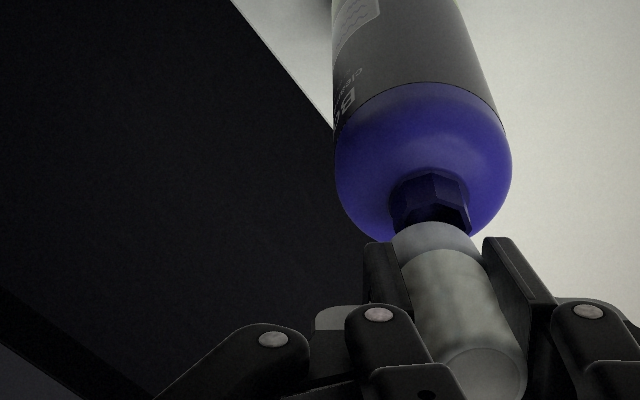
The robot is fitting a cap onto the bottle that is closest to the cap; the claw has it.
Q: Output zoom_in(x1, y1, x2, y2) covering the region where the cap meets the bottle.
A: zoom_in(250, 80, 570, 400)
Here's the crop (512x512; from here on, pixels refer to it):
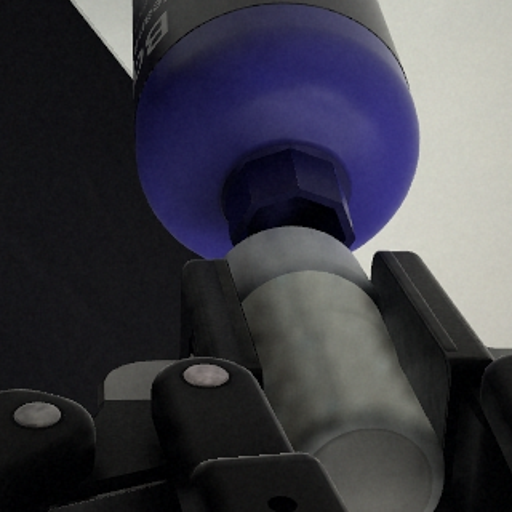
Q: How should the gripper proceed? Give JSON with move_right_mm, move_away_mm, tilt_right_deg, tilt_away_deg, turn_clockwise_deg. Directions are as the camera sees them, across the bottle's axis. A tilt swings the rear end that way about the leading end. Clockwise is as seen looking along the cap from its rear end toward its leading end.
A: {"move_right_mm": 2.7, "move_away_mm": -3.5, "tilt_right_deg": -6, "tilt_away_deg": 18, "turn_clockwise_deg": 0}
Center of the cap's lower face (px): (285, 301)
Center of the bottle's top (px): (292, 238)
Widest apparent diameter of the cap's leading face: 164 px
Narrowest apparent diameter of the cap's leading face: 147 px
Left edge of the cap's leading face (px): (205, 318)
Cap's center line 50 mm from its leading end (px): (363, 481)
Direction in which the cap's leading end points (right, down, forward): [-0.03, -0.32, 0.95]
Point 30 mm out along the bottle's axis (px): (318, 375)
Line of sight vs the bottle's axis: 40°
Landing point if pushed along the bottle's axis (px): (278, 257)
